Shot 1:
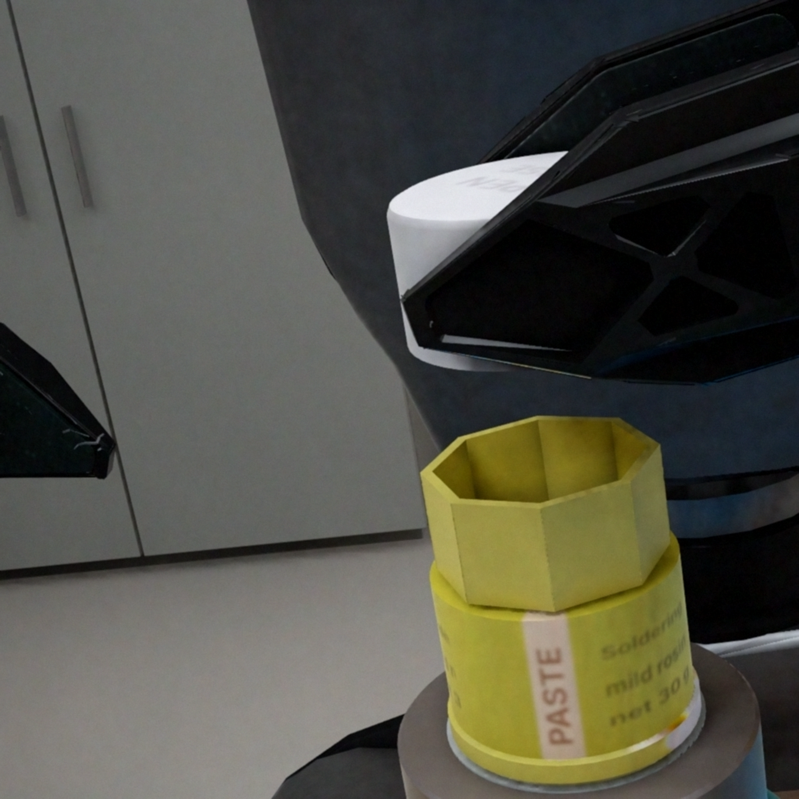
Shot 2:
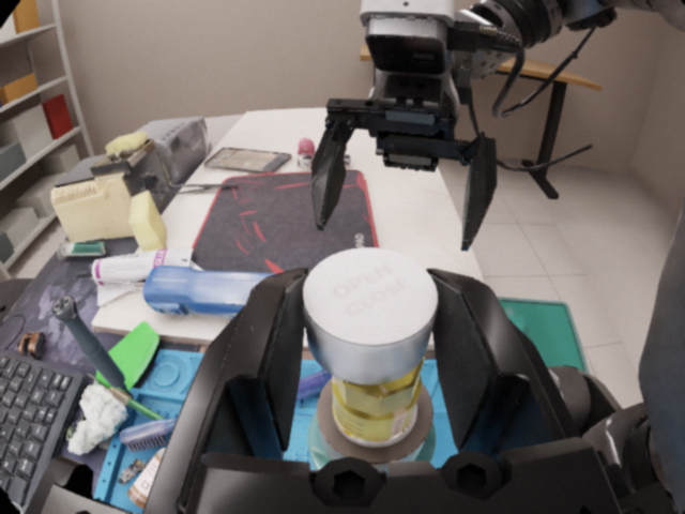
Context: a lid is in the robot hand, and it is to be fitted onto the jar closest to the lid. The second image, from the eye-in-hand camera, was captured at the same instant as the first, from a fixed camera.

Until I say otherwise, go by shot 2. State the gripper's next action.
Shift the lid 3.9 mm right and 4.0 mm away from the camera. Then push it straight on.
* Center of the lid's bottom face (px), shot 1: (549, 322)
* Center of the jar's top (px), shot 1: (538, 458)
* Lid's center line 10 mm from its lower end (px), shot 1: (539, 242)
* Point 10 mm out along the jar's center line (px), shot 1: (528, 384)
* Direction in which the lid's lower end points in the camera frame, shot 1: [0.15, 0.93, 0.32]
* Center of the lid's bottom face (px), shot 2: (368, 331)
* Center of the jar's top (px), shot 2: (379, 358)
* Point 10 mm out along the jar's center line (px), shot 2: (380, 340)
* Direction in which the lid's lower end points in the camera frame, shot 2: [0.01, 0.77, 0.64]
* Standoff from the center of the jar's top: 19.0 mm
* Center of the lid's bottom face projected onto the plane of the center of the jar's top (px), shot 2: (366, 367)
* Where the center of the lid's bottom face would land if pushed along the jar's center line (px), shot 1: (568, 467)

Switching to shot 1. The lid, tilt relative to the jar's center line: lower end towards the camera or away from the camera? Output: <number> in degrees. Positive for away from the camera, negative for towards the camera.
-0.7
